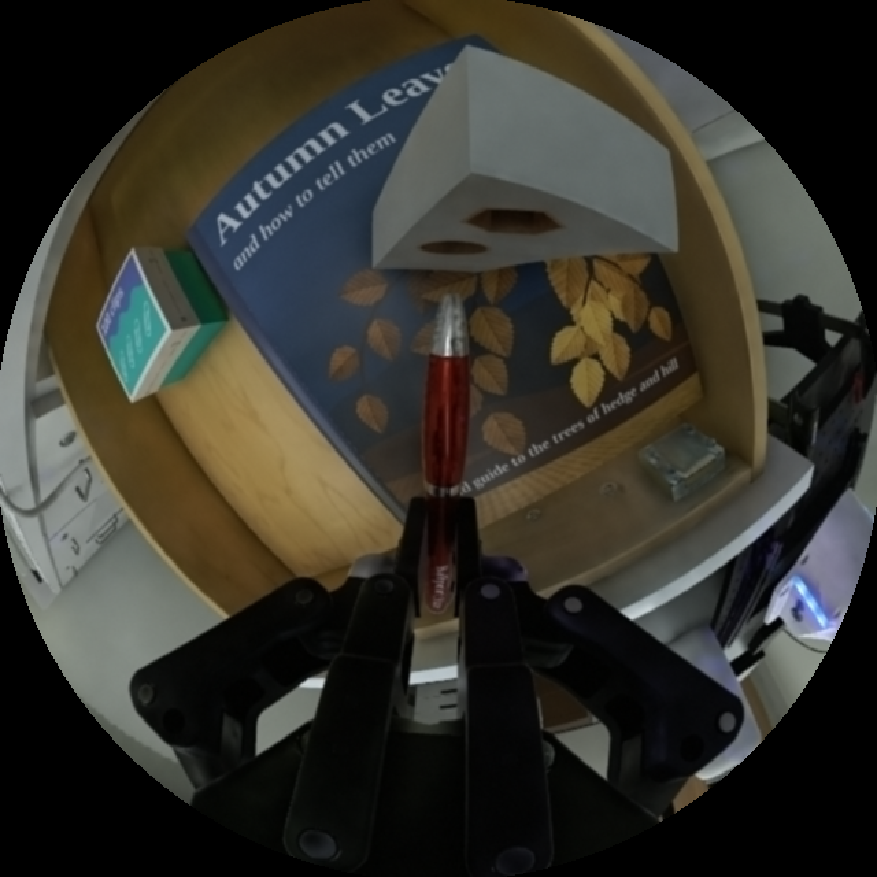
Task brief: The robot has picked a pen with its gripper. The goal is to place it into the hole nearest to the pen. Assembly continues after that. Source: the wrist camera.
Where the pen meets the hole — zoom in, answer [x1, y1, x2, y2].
[300, 130, 600, 430]
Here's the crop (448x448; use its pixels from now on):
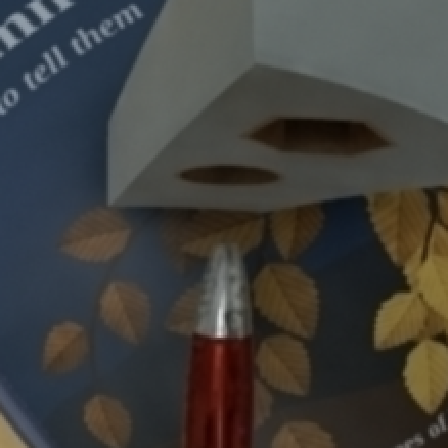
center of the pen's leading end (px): [226, 243]
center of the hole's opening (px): [229, 176]
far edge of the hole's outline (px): [229, 184]
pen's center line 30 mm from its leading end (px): [219, 412]
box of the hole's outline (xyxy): [179, 165, 279, 184]
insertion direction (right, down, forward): [0.01, -0.91, -0.41]
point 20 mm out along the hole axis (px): [228, 288]
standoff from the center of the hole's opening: 12.3 mm
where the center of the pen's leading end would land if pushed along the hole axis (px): [227, 170]
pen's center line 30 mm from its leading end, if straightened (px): [223, 417]

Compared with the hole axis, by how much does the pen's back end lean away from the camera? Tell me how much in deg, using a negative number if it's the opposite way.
4.7

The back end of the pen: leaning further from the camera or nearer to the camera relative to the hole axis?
further

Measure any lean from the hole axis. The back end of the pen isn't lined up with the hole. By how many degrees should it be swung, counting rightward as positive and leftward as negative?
+1.6°

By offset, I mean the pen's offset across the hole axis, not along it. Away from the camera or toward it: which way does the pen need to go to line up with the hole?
away
